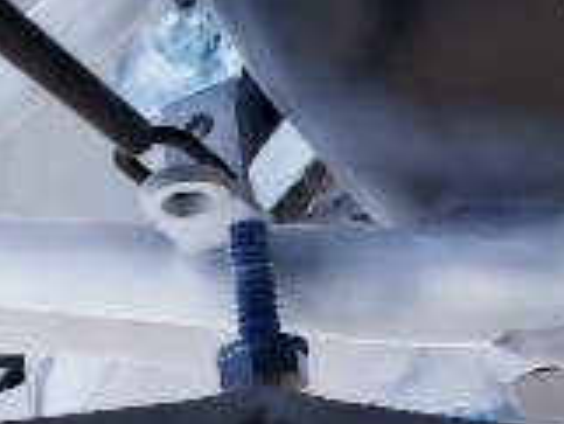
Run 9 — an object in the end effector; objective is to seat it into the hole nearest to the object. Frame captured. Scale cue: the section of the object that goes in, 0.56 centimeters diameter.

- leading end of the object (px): (247, 228)
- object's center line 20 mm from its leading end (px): (264, 373)
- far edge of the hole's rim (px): (189, 216)
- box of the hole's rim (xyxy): [161, 190, 214, 216]
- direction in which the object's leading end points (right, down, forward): [-0.14, -0.79, 0.60]
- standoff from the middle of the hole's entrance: 2 mm
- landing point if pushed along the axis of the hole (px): (246, 213)
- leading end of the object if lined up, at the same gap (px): (189, 219)
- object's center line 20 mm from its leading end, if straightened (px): (263, 373)

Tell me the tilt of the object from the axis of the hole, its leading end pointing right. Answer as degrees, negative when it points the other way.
0

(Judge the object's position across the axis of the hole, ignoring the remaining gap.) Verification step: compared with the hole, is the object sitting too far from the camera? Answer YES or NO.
YES

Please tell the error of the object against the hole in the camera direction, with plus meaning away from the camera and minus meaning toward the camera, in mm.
+5 mm
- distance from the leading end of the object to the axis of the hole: 9 mm
